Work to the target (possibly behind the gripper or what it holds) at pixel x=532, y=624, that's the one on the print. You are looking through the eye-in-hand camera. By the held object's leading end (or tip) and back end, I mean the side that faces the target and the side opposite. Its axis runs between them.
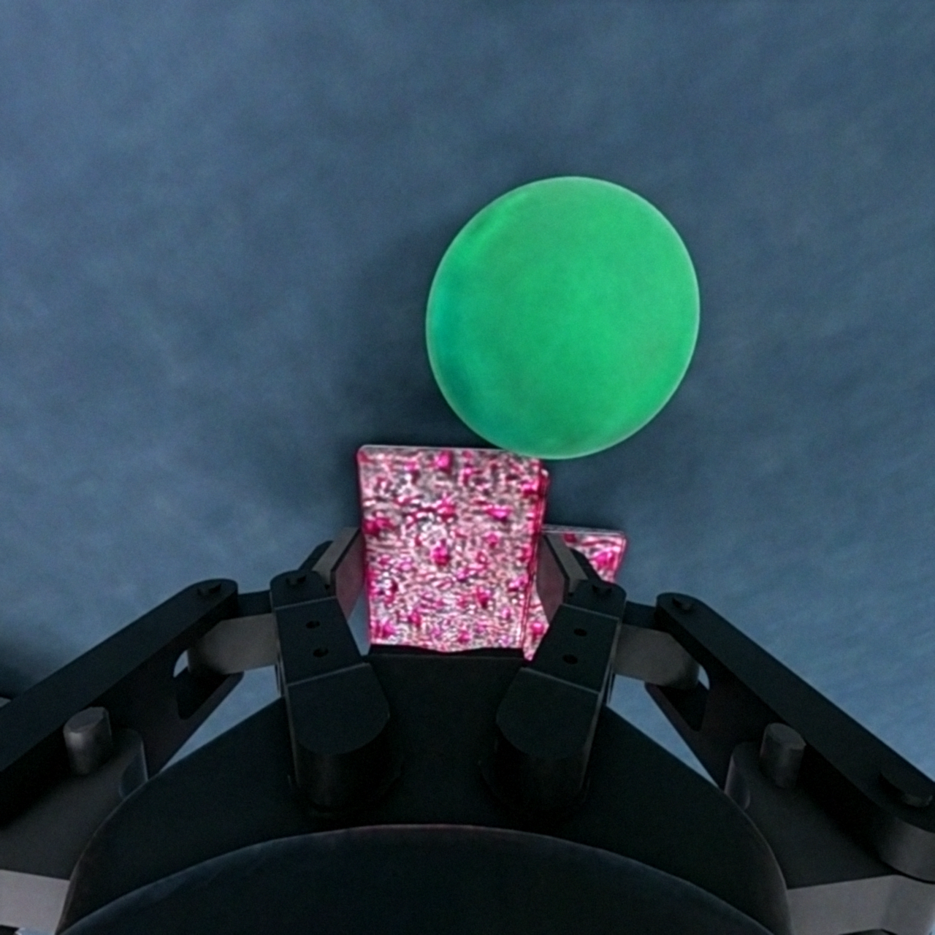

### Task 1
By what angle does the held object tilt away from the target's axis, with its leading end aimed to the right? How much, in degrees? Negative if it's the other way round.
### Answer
+1
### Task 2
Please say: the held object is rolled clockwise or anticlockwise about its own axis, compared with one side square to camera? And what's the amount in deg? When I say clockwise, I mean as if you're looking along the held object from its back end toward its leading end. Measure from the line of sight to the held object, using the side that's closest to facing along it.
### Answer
clockwise, 1 deg
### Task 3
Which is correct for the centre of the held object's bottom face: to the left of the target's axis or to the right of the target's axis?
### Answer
left
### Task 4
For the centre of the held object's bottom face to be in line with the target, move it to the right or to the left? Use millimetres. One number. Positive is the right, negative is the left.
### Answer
+27.6
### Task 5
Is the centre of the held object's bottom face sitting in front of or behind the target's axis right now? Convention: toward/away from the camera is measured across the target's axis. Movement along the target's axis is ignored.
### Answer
in front
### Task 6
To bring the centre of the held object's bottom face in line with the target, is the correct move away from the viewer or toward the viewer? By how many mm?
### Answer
away, 32.8 mm
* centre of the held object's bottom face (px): (454, 570)
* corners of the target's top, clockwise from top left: (466, 528), (627, 534), (585, 701), (454, 699)
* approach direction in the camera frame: [-0.03, -0.41, 0.91]
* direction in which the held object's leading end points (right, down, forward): [-0.01, -0.41, 0.91]
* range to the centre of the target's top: 18.8 cm
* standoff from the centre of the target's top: 1.7 mm
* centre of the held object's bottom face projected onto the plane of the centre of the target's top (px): (454, 567)
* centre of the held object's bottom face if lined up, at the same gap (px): (533, 627)
